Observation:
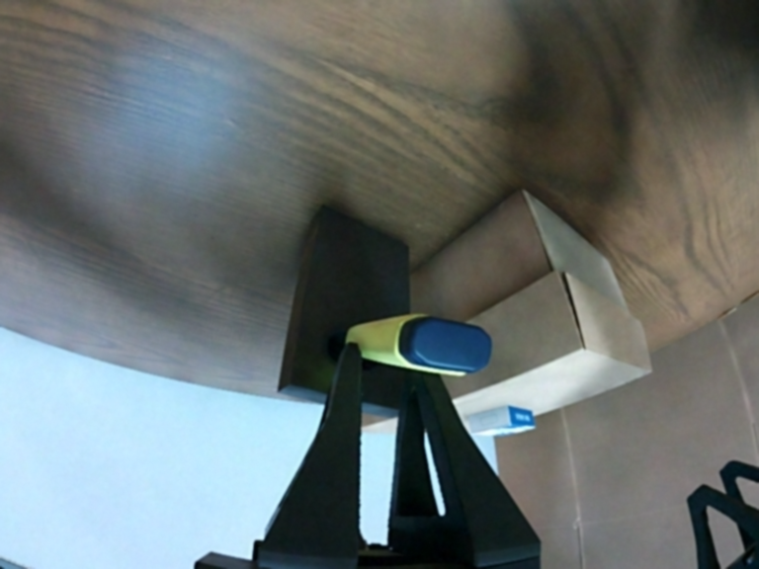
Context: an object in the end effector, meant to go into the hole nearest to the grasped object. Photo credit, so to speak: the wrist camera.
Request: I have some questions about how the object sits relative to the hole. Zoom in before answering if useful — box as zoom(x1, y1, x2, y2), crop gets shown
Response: zoom(280, 180, 570, 470)
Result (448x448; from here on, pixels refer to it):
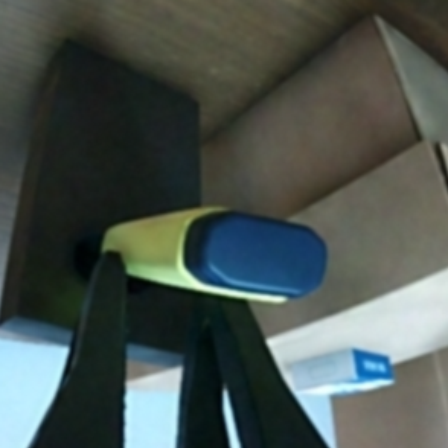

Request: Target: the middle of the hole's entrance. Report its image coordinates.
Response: (114, 264)

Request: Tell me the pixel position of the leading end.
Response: (144, 251)

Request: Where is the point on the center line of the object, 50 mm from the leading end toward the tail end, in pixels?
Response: (197, 253)

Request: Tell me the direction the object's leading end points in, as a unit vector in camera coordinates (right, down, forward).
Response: [-0.23, 0.15, 0.96]

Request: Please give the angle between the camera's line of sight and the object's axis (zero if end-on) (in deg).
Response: 12°

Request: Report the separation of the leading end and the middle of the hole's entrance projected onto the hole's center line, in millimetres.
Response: 10.8 mm

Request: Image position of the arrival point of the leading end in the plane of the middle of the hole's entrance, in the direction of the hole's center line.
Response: (124, 263)

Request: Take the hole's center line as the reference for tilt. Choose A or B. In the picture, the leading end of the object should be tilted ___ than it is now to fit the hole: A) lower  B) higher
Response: A

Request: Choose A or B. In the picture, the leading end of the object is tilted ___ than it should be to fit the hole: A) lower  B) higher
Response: B

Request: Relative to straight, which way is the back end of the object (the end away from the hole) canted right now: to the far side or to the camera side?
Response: Camera side

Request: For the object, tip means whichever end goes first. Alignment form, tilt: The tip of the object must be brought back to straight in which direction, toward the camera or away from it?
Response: The tip must be brought back 30° toward the camera.

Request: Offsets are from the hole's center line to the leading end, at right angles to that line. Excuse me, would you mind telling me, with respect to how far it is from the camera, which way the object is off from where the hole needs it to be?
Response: Too far from the camera

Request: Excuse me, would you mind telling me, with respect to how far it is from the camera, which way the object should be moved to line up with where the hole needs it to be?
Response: Nearer the camera
